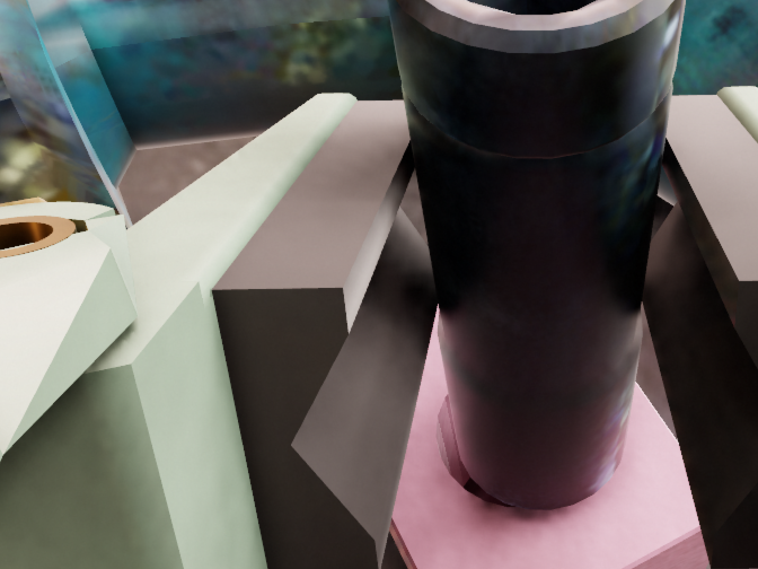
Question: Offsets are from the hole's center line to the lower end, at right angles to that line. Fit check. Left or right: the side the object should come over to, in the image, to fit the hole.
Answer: Left

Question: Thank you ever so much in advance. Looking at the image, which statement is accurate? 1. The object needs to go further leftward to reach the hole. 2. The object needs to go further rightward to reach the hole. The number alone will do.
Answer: 1

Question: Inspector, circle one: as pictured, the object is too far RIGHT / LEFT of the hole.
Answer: Right

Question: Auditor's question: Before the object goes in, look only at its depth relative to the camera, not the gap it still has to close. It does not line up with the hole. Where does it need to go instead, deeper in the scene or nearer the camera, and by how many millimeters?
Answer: Deeper in the scene, 2.3 mm

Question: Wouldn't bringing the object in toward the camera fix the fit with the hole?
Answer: No
